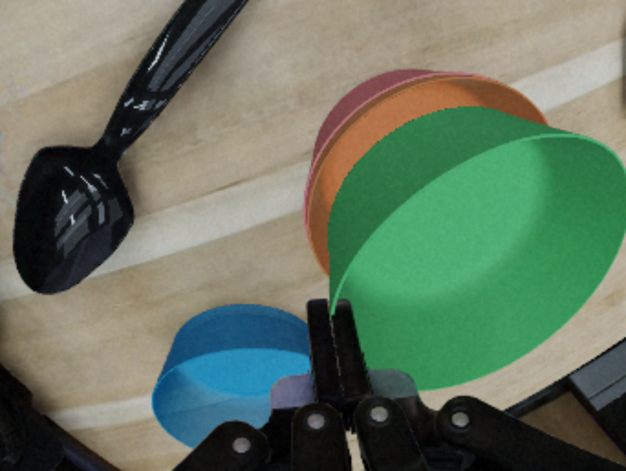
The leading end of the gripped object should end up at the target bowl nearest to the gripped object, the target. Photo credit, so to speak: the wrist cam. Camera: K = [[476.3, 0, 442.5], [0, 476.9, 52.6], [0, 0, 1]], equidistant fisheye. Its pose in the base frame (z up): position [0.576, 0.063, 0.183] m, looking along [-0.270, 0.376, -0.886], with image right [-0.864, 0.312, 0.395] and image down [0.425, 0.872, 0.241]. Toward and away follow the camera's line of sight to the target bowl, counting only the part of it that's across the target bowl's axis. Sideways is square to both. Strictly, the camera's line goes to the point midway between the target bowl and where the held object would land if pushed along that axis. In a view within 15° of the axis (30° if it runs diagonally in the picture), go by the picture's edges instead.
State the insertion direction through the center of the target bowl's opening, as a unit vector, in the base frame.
[0.00, 0.00, -1.00]
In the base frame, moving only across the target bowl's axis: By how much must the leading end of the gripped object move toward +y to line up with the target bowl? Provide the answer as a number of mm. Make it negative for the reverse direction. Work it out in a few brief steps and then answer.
Move to the right ≈ 1.8 mm, along [-0.98, -0.18, 0.00]
Move away from the viewer ≈ 7.4 mm, along [-0.18, 0.98, 0.00]
y: 1.8 × -0.18 + 7.4 × 0.98 = 6.9 mm
Answer: 6.9
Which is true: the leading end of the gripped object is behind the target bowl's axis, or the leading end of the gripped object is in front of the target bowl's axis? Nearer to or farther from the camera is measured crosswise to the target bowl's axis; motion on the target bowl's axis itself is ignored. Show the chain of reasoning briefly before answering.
Leading end at x=441, y=210, target bowl at x=444, y=207
Gap along the axis ≈ 8.9 mm
Pushed straight in, it lands at x=433, y=199
Its miss has a component of 13.1 px toward the viewer
Scale that way ≈ 1.77 px/mm
Offset = 13.1 / 1.77 = 7.4 mm
Answer: In front
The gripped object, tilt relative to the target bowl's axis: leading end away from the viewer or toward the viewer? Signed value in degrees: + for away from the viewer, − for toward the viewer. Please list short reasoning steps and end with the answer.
If it were straight, the gripped object would be seen about 40° from end-on
It's seen about 46° from end-on
Its back end leans 46 - 40 = 6° away from the viewer, so its leading end points toward the viewer
Answer: -6
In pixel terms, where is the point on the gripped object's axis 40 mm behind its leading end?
x=490, y=273
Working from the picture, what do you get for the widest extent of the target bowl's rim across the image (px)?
263 px
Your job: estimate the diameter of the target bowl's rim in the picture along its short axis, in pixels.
205 px
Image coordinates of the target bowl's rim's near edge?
x=371, y=110
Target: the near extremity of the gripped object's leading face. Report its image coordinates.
x=383, y=134
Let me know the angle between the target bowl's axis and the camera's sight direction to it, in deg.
40 degrees
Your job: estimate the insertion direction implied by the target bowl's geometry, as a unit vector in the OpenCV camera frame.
[-0.40, -0.24, 0.89]
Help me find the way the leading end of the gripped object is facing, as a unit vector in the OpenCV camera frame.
[-0.44, -0.32, 0.84]
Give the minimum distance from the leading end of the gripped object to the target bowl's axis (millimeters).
7.6 mm
